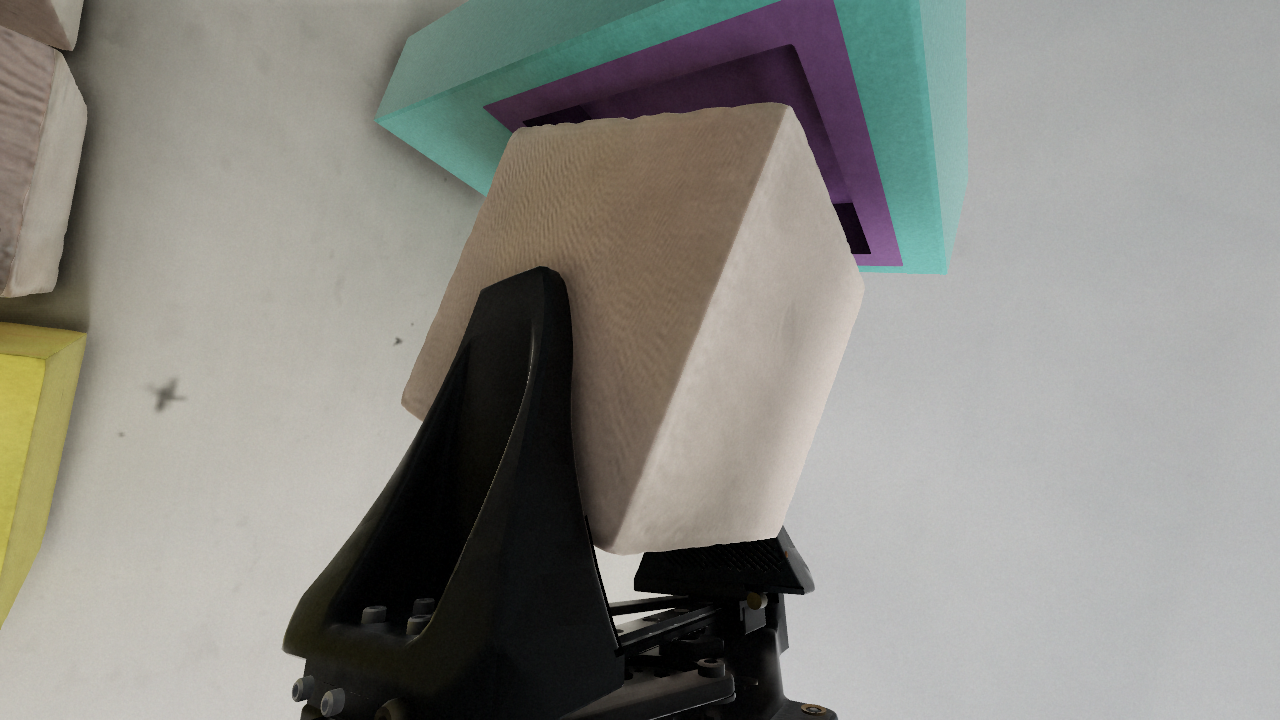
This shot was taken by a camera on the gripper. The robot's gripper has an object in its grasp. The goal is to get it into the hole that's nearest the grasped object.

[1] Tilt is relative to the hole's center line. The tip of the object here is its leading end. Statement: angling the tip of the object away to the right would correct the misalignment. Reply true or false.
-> false
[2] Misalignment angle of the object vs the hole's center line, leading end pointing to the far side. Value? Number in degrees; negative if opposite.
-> -3.5
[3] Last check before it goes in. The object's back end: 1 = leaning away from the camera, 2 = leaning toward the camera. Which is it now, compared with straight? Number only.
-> 1
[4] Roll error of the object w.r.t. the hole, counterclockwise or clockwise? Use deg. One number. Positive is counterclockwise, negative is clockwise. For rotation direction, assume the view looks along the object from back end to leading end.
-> -1.3
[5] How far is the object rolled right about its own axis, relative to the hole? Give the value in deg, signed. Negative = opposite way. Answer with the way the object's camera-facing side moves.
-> 1.3
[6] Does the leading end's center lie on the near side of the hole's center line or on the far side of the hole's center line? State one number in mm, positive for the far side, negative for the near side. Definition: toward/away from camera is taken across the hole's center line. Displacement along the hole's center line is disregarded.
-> -5.9
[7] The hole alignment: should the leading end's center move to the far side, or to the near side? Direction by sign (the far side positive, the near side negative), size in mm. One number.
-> 5.9
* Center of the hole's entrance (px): (704, 190)
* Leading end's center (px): (701, 210)
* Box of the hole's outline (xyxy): [519, 43, 872, 254]
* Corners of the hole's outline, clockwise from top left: (519, 119), (793, 43), (872, 254), (667, 252)
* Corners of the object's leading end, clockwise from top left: (512, 125), (793, 93), (869, 286), (663, 257)
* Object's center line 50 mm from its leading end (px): (638, 373)
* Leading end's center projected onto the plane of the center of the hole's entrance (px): (710, 180)
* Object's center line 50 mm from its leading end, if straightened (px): (650, 376)
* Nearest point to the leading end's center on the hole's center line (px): (696, 218)
